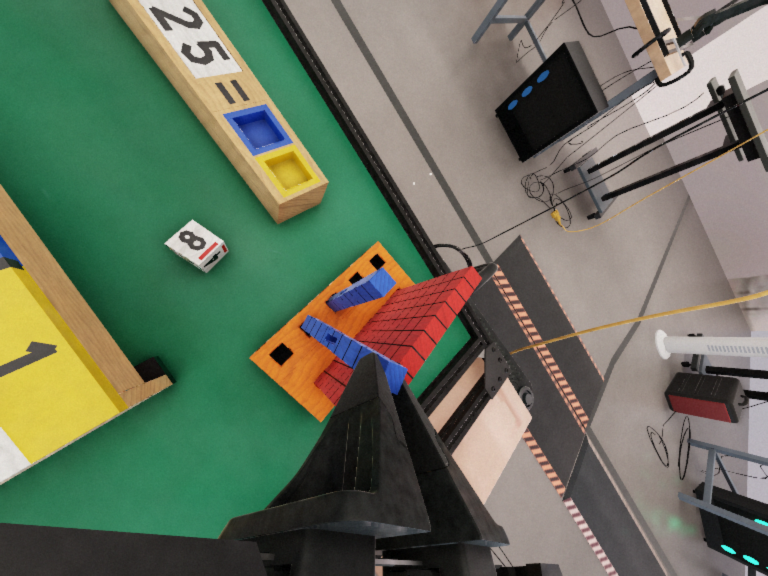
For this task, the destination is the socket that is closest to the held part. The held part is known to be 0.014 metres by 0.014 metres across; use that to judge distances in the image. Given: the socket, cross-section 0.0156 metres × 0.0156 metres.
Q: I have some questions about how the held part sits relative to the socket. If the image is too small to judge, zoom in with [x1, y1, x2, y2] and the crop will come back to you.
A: [260, 270, 360, 370]
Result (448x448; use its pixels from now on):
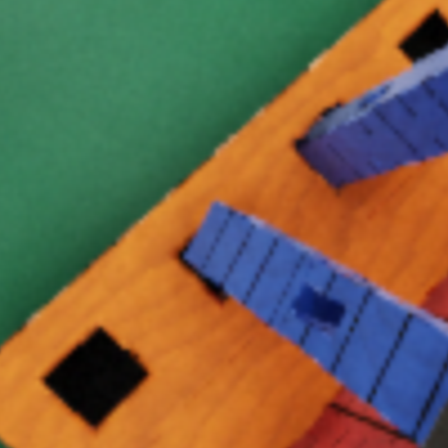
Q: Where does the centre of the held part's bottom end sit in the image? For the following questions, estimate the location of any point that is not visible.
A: (226, 240)
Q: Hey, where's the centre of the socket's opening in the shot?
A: (225, 254)
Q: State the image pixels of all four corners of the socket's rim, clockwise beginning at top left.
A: (171, 255), (227, 202), (277, 253), (224, 306)
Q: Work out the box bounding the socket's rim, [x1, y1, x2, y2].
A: [171, 202, 277, 306]
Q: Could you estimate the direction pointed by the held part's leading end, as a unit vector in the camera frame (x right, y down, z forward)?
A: [-0.56, -0.07, 0.83]
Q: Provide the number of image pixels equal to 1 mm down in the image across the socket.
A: 4.5
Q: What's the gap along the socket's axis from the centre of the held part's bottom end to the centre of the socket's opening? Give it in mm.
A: Can't tell exactly from nearly end-on: probably 1 to 27 mm. A look from the side would help.
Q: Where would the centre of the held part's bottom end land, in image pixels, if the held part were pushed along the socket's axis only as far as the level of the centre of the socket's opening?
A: (223, 241)
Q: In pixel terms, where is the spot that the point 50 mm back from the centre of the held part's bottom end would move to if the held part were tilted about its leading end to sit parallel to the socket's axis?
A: (269, 231)
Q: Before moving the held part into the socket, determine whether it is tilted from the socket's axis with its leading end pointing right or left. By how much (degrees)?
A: Left, 9°
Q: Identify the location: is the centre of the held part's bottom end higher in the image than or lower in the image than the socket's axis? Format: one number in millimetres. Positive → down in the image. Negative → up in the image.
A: -3
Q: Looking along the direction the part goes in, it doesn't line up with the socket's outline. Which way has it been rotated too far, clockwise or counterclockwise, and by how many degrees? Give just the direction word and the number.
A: counterclockwise 21
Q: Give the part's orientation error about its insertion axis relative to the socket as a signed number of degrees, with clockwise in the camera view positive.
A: -21°
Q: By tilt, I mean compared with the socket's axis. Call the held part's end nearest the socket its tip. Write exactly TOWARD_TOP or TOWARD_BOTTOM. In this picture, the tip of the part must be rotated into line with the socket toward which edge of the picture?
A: TOWARD_BOTTOM
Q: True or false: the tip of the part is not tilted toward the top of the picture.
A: False
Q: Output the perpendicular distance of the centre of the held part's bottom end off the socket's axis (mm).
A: 3 mm
